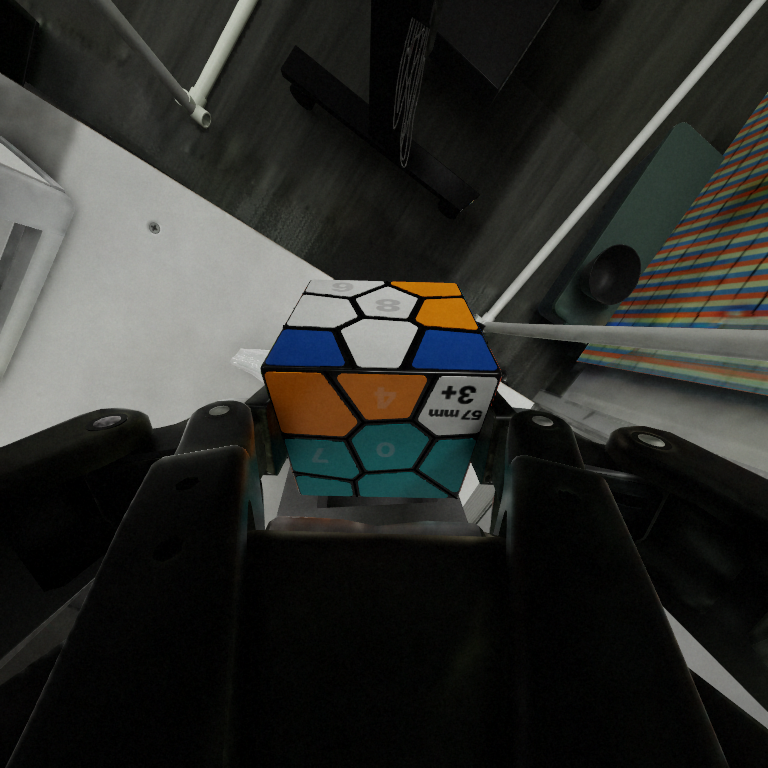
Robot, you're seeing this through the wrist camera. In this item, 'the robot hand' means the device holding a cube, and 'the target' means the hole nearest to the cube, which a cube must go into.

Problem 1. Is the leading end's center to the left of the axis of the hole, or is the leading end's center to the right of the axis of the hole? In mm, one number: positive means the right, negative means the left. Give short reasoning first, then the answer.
Leading end at (380, 436), hole at (375, 459)
Gap along the axis ≈ 45.3 mm
Pushed straight in, it lands at (379, 502)
Its miss has a component of 4.2 px to the right
Scale that way ≈ 1.78 px/mm
Offset = 4.2 / 1.78 = 2.4 mm
=> 2.4
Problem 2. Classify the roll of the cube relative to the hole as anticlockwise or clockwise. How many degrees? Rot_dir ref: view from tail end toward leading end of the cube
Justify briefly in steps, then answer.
Across its leading end, its midline runs from (314, 434) to (446, 437)
Matched to the hole, that would run from (313, 439) to (445, 433)
So it's rolled about 5° clockwise
=> 5 deg clockwise
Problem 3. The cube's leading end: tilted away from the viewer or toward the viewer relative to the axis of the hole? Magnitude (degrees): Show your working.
If it were straight, the cube would be seen about 48° from end-on
It's seen about 40° from end-on
Its tail end leans 48 - 40 = 8° toward the viewer, so its leading end points away from the viewer
=> 8 deg away
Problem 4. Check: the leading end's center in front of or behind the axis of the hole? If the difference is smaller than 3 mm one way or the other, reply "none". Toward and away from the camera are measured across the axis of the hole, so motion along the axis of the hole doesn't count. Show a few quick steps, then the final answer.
Leading end at (380, 436), hole at (375, 459)
Gap along the axis ≈ 45.3 mm
Pushed straight in, it lands at (379, 502)
Its miss has a component of 42.5 px toward the viewer
Scale that way ≈ 1.44 px/mm
Offset = 42.5 / 1.44 = 29.5 mm
=> In front
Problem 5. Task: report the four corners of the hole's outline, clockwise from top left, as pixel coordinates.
(327, 427), (417, 424), (438, 501), (316, 508)
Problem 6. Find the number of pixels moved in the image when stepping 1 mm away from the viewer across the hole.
1.2
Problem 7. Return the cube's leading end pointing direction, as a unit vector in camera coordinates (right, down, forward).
[-0.02, 0.77, 0.64]
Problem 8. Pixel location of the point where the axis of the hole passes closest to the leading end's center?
(375, 397)
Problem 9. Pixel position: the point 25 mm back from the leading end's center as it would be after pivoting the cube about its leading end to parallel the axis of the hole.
(381, 387)
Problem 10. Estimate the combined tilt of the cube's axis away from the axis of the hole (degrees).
8
